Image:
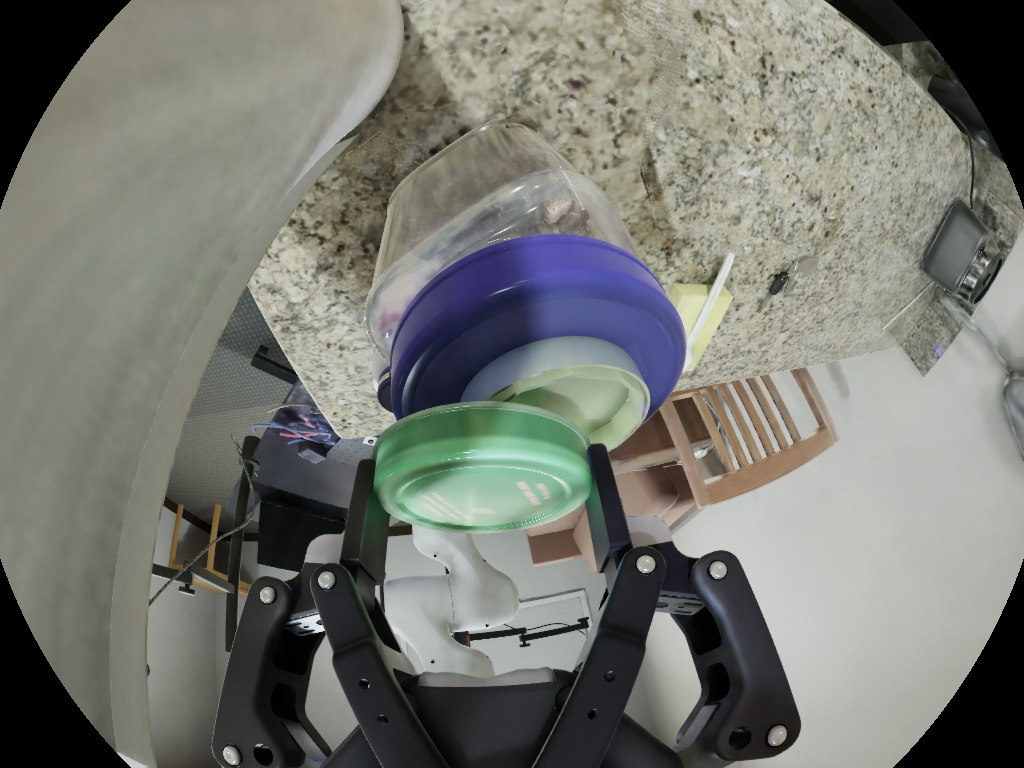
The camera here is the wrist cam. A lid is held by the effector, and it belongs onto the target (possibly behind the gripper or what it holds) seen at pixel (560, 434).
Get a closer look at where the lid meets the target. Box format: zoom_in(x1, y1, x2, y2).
zoom_in(290, 230, 800, 740)
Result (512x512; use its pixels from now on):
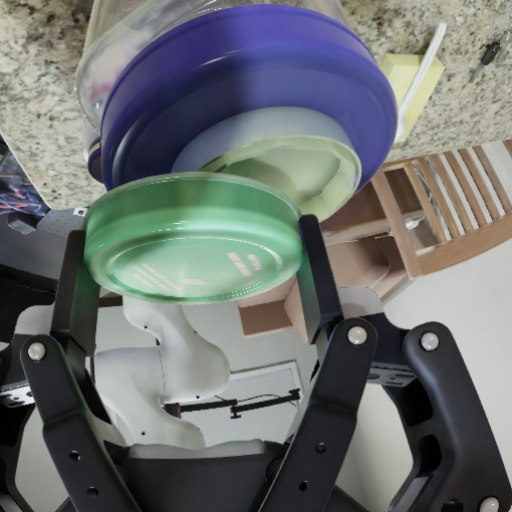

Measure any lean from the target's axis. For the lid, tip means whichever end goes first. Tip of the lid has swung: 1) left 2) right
2

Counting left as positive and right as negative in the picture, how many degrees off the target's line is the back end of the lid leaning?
6°

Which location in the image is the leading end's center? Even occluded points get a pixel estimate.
(193, 235)

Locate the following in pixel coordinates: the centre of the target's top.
(271, 204)

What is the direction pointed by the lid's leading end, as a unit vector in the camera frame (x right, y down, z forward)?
[-0.07, -0.78, 0.62]

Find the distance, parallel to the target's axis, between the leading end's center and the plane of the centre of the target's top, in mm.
5.8 mm

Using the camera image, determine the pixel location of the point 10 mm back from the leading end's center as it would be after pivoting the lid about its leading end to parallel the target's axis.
(197, 262)

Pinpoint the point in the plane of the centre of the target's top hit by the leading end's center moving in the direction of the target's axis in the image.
(190, 220)

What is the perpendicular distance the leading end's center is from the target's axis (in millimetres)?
28.2
